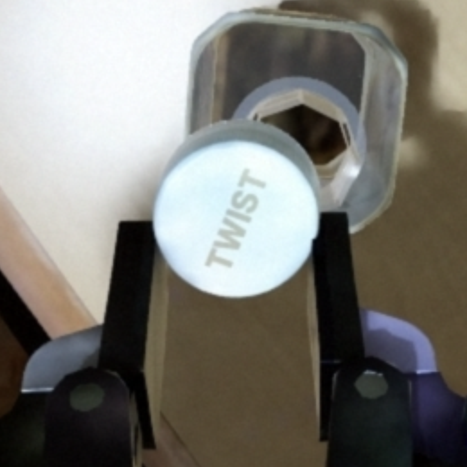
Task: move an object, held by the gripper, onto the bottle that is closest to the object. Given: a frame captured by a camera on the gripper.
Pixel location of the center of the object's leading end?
(240, 196)
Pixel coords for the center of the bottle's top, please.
(298, 159)
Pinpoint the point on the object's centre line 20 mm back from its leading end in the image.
(235, 220)
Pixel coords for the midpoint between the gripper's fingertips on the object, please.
(238, 250)
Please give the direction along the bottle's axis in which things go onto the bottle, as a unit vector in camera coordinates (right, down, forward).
[-0.06, -0.20, 0.98]
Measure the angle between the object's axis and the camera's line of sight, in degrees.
12°
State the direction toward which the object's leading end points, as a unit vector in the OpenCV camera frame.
[-0.05, -0.20, 0.98]
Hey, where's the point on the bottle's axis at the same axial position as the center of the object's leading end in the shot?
(299, 168)
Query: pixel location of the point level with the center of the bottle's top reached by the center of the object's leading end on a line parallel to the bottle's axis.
(242, 187)
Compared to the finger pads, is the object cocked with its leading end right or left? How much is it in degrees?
right, 1°
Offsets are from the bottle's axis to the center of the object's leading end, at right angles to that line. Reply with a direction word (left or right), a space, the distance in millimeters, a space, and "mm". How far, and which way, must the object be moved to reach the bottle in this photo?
right 12.0 mm
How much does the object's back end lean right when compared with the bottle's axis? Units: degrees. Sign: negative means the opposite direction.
0
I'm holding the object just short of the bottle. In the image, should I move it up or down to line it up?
up
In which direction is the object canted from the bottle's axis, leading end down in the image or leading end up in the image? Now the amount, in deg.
0°
